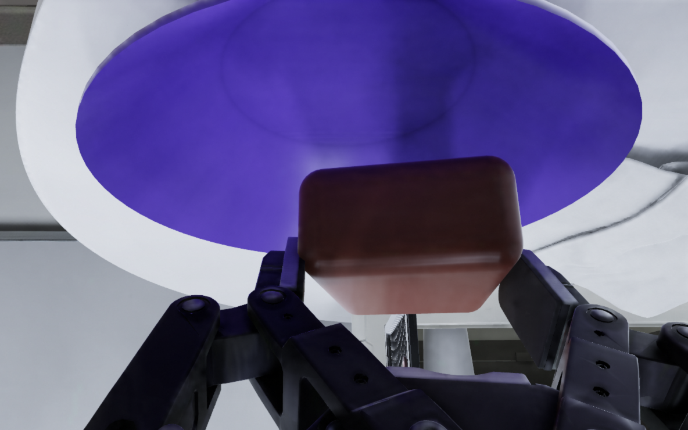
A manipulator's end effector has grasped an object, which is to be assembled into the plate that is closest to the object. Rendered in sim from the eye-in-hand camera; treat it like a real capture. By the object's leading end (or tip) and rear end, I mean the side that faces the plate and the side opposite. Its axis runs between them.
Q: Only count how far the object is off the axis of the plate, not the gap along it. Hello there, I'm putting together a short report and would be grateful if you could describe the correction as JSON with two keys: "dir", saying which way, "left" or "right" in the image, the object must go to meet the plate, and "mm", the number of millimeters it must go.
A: {"dir": "left", "mm": 22.1}
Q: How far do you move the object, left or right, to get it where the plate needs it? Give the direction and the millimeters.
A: 22.1 mm left
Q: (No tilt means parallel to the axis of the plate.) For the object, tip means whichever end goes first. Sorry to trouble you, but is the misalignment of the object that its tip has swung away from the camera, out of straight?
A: No
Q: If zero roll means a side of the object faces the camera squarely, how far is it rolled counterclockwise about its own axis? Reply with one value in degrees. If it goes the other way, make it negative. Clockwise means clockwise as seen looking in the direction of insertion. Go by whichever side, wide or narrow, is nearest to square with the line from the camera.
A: 1
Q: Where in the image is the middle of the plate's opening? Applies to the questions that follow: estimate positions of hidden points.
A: (348, 183)
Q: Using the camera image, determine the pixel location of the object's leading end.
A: (405, 209)
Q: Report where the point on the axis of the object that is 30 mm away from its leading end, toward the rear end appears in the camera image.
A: (409, 285)
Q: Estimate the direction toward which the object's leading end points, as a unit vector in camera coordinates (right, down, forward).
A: [0.00, -0.95, 0.30]
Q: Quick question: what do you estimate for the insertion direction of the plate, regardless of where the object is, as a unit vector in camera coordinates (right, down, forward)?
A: [0.00, -0.94, 0.34]
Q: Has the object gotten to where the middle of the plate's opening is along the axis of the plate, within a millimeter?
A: no
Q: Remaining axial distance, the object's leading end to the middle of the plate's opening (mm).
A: 12.4 mm
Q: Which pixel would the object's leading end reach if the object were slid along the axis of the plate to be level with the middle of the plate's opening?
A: (403, 181)
